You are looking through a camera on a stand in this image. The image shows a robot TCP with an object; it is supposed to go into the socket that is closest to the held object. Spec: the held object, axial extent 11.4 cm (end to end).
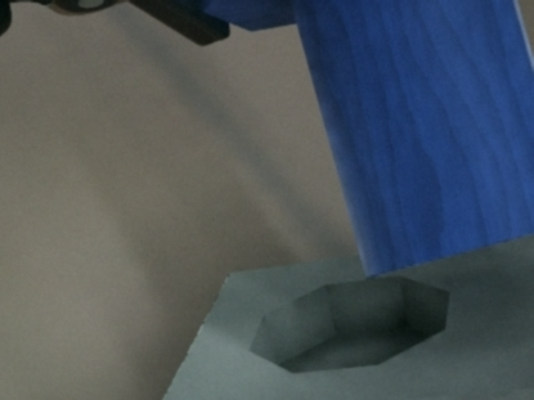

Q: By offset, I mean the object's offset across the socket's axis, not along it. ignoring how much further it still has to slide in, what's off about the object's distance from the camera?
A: it's too close
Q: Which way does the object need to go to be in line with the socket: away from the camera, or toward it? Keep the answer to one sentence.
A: It needs to go away from the camera.
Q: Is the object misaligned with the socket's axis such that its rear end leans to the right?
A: No
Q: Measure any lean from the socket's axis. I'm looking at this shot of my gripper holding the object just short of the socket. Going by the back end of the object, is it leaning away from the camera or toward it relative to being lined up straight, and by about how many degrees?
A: Away from the camera, 23°
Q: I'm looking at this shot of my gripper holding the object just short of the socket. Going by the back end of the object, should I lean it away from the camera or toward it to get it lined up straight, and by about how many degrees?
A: Toward the camera, 23°
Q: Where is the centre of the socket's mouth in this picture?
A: (348, 321)
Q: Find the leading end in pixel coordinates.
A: (472, 250)
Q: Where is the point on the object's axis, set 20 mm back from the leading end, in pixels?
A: (440, 137)
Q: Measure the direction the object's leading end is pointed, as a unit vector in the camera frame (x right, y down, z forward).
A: [0.26, 0.97, -0.03]
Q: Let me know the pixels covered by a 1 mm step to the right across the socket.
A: 5.6
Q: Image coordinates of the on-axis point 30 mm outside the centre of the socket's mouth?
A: (313, 166)
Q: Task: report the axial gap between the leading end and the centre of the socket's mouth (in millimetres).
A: 9.9
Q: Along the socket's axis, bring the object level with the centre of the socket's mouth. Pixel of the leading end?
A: (481, 301)
